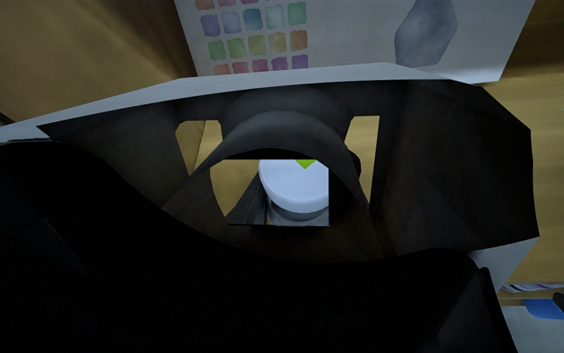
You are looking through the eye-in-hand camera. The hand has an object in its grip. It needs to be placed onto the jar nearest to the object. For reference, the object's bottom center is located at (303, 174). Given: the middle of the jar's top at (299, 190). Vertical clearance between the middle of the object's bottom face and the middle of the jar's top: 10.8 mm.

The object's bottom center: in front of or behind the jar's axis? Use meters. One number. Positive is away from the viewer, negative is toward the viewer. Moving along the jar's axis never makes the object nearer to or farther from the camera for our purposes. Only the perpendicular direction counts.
+0.0048
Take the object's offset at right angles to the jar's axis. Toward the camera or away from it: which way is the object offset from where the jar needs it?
Away
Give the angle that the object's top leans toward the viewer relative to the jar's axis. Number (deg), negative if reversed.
+2
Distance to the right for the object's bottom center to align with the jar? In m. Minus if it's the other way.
-0.0027
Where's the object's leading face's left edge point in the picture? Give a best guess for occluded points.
(262, 178)
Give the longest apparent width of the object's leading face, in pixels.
82 px
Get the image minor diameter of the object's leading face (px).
71 px
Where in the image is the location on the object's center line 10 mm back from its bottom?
(302, 165)
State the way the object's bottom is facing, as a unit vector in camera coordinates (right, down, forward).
[0.12, 0.48, 0.87]
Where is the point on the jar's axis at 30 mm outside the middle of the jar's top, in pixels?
(296, 163)
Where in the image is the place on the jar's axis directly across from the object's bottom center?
(298, 182)
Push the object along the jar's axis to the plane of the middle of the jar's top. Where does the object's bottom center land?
(303, 183)
